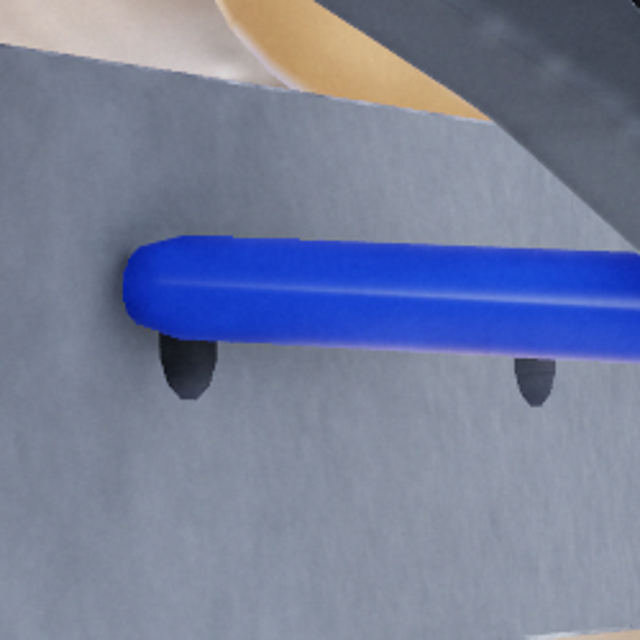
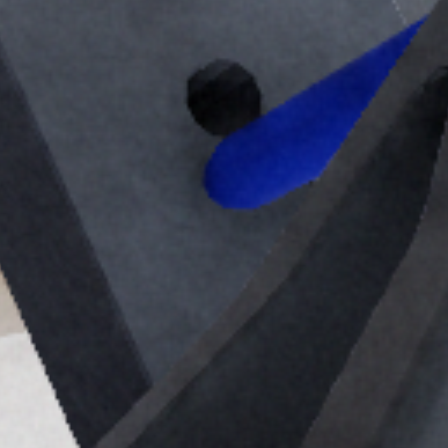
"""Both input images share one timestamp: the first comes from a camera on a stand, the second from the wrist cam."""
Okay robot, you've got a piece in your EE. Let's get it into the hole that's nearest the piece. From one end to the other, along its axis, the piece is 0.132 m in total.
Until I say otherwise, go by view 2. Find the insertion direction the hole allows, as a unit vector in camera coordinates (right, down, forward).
[-0.36, 0.32, 0.88]

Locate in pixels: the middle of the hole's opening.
(224, 98)

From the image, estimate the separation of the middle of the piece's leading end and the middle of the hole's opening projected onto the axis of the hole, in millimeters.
1 mm

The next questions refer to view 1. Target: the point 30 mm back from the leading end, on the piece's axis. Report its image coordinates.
(502, 302)

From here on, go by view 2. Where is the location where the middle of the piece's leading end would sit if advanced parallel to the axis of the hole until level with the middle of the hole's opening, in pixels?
(224, 183)

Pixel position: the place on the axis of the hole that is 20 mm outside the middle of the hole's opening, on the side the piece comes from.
(304, 42)

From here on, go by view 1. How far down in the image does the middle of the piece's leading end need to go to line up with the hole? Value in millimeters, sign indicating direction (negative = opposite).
5

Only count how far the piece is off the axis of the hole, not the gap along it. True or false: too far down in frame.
False

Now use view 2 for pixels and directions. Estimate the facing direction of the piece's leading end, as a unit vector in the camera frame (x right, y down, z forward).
[-0.42, 0.33, 0.84]

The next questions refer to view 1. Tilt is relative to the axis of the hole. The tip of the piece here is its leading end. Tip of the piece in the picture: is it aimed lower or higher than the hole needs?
higher

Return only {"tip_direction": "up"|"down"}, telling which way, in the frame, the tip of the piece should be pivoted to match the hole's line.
{"tip_direction": "down"}

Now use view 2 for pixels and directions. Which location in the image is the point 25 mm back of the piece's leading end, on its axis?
(349, 112)

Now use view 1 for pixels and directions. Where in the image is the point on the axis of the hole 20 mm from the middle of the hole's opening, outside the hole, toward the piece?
(420, 337)

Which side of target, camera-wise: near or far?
Near.

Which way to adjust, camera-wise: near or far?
Far.

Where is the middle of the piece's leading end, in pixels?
(143, 285)

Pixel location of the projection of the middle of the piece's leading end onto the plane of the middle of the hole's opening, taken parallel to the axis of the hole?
(132, 285)

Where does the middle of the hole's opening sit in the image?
(188, 343)

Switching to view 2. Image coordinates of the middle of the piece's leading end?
(228, 180)

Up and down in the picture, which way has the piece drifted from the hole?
Down

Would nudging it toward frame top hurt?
No
